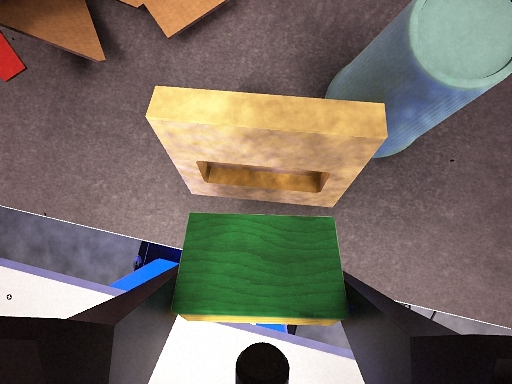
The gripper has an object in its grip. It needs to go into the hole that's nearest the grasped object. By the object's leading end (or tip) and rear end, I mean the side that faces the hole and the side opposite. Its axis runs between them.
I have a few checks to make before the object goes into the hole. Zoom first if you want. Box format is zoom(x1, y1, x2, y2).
zoom(150, 90, 410, 350)
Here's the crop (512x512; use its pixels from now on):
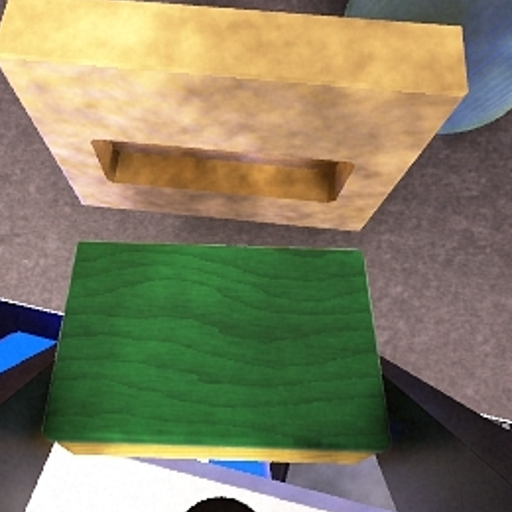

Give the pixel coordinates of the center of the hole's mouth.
(220,173)

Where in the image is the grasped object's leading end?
(218,265)

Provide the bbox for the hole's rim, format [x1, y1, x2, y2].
[88, 138, 357, 203]

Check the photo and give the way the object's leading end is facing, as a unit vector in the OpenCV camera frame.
[0.03, -0.84, 0.54]

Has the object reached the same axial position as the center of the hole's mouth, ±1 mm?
no

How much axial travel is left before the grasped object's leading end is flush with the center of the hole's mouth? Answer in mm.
30 mm

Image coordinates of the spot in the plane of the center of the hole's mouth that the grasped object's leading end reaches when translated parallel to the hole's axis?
(228,167)

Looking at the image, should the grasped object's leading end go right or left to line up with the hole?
left

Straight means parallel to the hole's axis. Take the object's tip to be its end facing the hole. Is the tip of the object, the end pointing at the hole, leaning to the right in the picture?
No

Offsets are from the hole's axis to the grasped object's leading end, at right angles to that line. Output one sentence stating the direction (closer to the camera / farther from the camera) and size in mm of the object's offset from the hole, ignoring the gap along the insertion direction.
The object is 4 mm closer to the camera.

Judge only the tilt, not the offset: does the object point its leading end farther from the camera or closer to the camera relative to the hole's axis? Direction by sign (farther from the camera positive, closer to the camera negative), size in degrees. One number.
10

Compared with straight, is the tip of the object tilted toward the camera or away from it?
The tip is tilted 10° away from the camera.
